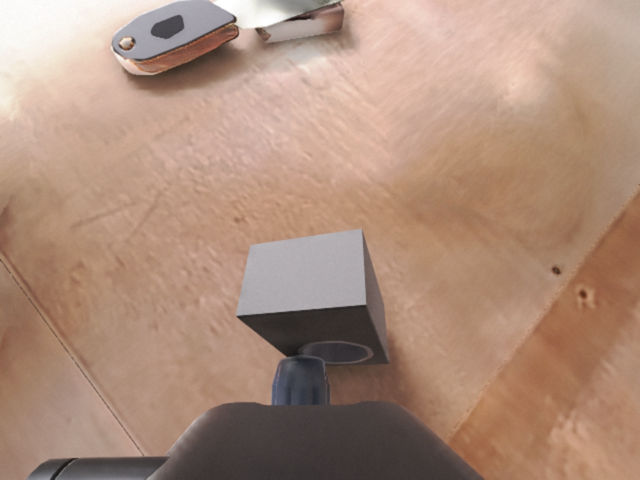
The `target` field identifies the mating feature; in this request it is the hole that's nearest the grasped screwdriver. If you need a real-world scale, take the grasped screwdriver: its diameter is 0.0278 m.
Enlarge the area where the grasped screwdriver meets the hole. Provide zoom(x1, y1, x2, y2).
zoom(220, 240, 460, 480)
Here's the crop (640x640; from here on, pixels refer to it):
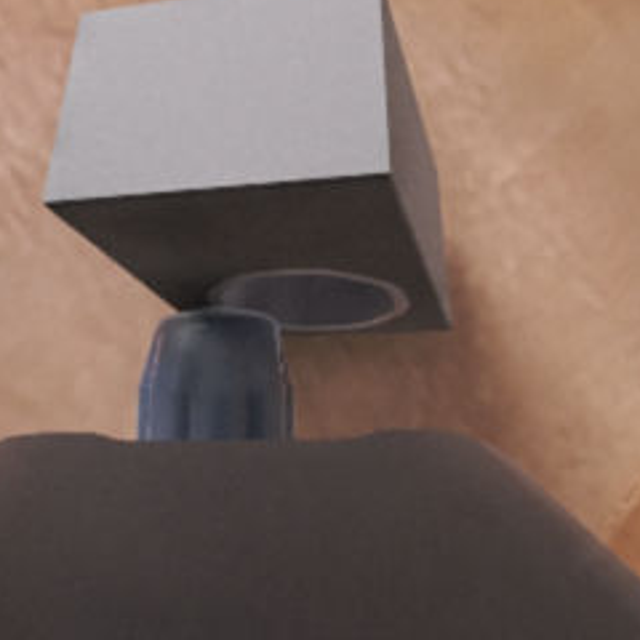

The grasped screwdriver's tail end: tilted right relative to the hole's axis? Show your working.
Leading end at [217, 305]
10 mm back along its center line: [217, 363]
If it were straight, that would be at [213, 361]
The difference has a component of 2.4 px right
At about 5.47 px/mm, that's 2.4 / 5.47 = 0.4 mm
Its tail end leans asin(0.4 / 10) = 2° that way, so its leading end points left
So: yes

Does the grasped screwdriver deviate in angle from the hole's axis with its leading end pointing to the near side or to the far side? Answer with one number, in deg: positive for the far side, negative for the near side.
-16

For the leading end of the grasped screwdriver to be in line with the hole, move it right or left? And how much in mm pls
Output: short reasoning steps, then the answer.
Leading end at [217, 305], hole at [308, 302]
Gap along the axis ≈ 2.0 mm
Pushed straight in, it lands at [218, 294]
Its miss has a component of 89.8 px left
Scale that way ≈ 5.24 px/mm
Offset = 89.8 / 5.24 = 17.1 mm
So: 17.1 mm right

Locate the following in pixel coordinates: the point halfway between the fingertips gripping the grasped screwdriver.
[206, 509]

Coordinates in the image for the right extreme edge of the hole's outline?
[395, 306]

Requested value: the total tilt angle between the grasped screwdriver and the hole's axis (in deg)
16
